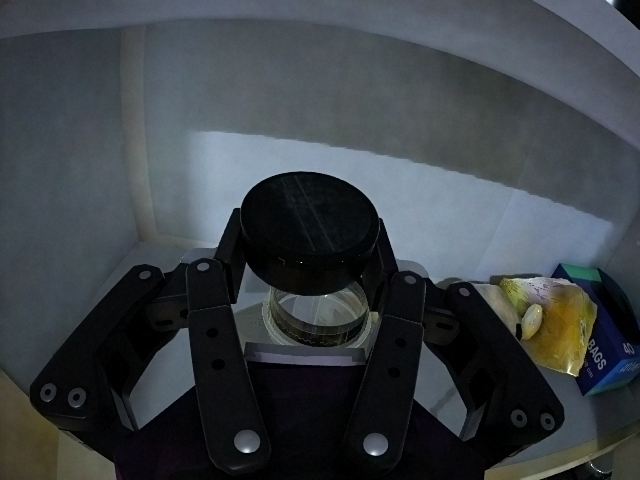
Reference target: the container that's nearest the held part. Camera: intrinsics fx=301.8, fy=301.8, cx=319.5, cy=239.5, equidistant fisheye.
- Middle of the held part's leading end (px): [306, 243]
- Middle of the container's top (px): [322, 288]
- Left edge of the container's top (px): [271, 279]
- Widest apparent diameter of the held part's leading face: 127 px
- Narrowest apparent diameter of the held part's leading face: 93 px
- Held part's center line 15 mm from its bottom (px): [310, 217]
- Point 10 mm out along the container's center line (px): [325, 272]
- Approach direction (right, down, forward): [-0.14, 0.82, 0.56]
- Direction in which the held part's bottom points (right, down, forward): [-0.14, 0.69, 0.71]
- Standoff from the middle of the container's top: 22.7 mm
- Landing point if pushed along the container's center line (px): [300, 282]
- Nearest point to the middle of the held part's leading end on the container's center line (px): [330, 249]

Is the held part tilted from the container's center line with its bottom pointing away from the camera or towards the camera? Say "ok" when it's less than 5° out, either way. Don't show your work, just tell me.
Away

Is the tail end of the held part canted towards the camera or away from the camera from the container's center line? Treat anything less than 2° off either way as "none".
Towards

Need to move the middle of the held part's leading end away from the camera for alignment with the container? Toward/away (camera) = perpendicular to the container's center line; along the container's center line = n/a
No

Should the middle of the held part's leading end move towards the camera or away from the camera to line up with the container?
Towards
